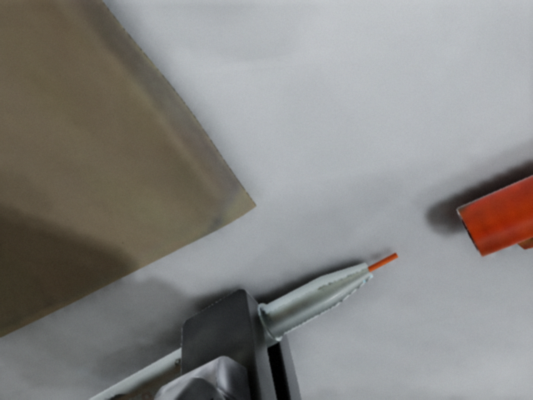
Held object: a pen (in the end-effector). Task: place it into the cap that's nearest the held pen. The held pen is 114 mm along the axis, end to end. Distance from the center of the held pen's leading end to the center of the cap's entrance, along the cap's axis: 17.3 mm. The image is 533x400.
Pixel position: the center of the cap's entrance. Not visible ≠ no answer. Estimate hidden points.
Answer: (468, 232)
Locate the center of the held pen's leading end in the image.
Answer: (397, 254)
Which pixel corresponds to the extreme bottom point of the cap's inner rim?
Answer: (478, 251)
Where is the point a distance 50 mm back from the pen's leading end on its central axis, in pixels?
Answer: (234, 341)
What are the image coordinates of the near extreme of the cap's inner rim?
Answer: (469, 232)
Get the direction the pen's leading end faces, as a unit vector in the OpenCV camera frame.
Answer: [0.83, -0.51, -0.22]
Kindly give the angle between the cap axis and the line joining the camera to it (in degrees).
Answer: 87.9 degrees
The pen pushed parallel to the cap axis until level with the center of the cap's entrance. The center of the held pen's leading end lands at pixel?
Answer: (464, 226)
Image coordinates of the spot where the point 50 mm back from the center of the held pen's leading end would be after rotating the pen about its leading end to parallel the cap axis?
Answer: (233, 323)
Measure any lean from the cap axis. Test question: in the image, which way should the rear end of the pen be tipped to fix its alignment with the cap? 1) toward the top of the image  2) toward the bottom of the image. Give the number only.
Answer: 1
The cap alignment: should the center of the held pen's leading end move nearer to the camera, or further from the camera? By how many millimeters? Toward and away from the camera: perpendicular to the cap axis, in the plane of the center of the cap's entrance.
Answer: Can't tell exactly from this view: probably between 10.0 mm nearer and 14.0 mm further. I'd look again from closer, or from another side.
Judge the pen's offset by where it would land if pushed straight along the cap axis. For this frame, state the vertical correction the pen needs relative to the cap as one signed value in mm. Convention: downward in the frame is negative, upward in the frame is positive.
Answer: -1.7 mm
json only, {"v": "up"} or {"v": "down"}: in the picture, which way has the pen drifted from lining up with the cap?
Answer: {"v": "up"}
